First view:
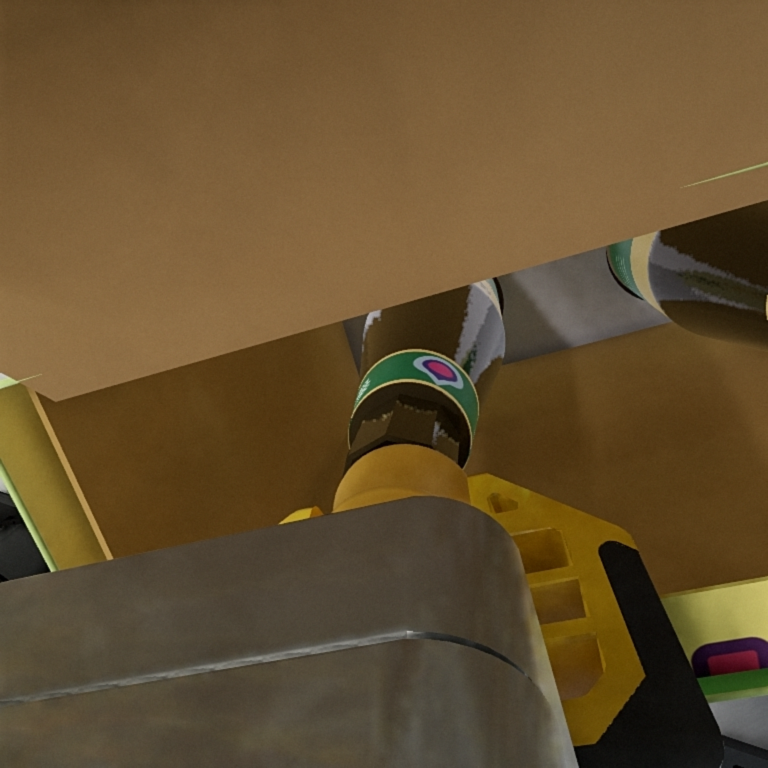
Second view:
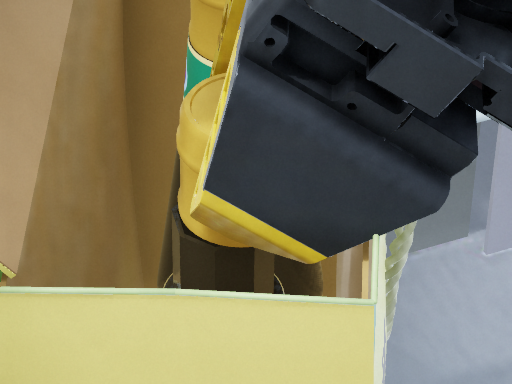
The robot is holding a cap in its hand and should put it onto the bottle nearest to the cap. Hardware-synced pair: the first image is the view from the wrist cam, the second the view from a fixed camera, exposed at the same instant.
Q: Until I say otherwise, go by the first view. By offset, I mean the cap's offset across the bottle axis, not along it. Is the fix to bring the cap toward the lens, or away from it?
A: Toward the lens, 3.2 mm.
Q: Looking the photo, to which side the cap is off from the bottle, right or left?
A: Right
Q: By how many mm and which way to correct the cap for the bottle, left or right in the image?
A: 3.5 mm left
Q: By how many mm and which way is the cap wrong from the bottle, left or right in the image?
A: 3.5 mm right
